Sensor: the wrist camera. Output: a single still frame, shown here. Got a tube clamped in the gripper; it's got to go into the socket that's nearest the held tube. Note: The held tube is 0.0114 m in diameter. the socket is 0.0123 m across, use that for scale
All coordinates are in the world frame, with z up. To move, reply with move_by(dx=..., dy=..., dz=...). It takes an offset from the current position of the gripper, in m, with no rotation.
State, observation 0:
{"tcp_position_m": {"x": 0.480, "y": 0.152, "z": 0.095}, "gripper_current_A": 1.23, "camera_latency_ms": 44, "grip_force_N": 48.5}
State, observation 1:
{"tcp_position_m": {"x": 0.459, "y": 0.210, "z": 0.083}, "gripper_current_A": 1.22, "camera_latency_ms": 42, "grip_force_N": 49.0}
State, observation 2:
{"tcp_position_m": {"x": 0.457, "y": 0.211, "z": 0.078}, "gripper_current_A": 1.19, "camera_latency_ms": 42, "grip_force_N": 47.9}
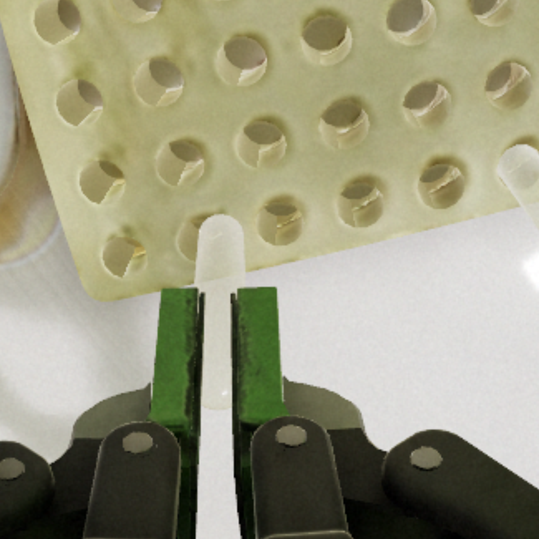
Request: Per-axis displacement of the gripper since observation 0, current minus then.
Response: {"x": -0.023, "y": 0.059, "z": -0.017}
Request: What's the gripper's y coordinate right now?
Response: 0.211
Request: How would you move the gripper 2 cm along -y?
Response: move_by(dx=0.000, dy=-0.020, dz=0.000)
